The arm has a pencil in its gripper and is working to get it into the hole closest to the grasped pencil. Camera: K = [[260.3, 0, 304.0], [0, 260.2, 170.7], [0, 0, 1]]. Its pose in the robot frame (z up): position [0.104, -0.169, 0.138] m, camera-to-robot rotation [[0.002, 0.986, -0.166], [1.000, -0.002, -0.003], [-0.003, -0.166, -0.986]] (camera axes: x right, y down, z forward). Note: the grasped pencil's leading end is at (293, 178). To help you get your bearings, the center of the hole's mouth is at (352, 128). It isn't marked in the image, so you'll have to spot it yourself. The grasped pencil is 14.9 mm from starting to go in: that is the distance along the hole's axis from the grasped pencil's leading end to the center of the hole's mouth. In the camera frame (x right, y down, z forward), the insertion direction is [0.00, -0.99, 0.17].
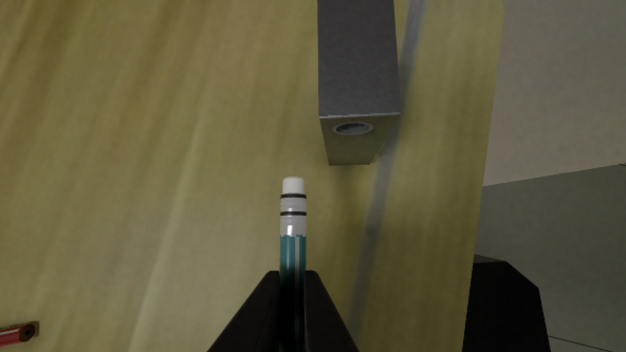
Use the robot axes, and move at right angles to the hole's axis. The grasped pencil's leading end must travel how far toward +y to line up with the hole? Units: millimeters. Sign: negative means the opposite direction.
18.2
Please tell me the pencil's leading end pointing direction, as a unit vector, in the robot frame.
[-1.00, 0.00, -0.06]
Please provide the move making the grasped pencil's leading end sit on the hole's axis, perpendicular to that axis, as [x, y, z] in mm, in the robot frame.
[0.0, 18.2, 3.4]
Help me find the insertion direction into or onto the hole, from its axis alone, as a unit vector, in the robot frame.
[-1.00, 0.00, 0.00]
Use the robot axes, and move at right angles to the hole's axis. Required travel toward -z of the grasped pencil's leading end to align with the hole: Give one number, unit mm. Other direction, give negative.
-3.4
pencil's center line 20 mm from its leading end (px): (293, 245)
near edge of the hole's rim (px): (354, 123)
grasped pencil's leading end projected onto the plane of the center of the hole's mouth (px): (293, 132)
